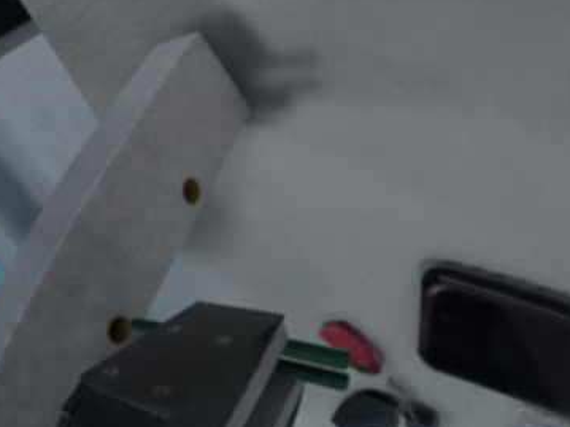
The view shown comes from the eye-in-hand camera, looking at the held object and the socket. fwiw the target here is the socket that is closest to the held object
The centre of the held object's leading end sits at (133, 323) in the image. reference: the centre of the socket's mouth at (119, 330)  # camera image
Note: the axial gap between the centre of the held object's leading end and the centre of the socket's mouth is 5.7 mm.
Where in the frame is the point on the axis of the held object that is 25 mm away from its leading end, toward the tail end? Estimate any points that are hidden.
(189, 336)
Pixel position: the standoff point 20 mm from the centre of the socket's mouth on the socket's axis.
(159, 345)
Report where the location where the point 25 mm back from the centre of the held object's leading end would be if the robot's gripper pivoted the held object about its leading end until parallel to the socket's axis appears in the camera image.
(188, 342)
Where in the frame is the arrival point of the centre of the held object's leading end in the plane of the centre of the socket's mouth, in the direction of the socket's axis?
(123, 320)
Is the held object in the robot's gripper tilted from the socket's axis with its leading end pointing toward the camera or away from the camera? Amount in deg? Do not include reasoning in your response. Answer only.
away, 1 deg
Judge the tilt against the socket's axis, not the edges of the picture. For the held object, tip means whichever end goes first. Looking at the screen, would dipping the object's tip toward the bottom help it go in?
No
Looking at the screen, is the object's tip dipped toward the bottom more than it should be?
Yes
